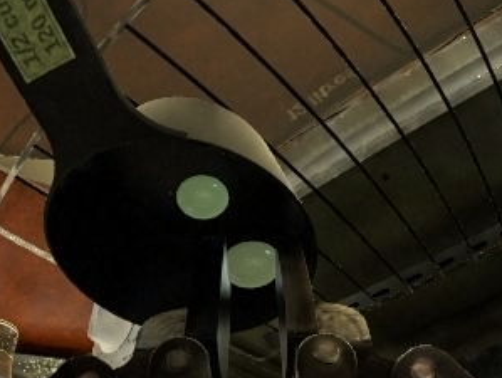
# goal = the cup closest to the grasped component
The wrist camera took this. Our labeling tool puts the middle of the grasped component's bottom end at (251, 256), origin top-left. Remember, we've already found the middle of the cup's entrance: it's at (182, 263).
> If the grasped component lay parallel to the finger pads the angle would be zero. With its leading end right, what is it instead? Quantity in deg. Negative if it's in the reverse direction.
0
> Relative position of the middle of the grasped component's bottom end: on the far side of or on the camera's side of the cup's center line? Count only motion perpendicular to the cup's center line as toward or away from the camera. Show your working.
Leading end at (251, 256), cup at (182, 263)
Gap along the axis ≈ 1.8 mm
Pushed straight in, it lands at (250, 251)
Its miss has a component of 15.3 px towards the camera
Scale that way ≈ 2.12 px/mm
Offset = 15.3 / 2.12 = 7.2 mm
So: camera's side
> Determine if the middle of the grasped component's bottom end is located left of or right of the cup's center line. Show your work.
Leading end at (251, 256), cup at (182, 263)
Gap along the axis ≈ 1.8 mm
Pushed straight in, it lands at (250, 251)
Its miss has a component of 67.7 px right
Scale that way ≈ 3.35 px/mm
Offset = 67.7 / 3.35 = 20.2 mm
So: right
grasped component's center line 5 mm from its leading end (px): (251, 270)
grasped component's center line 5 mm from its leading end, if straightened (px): (251, 270)
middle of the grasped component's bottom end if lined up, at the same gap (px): (182, 268)
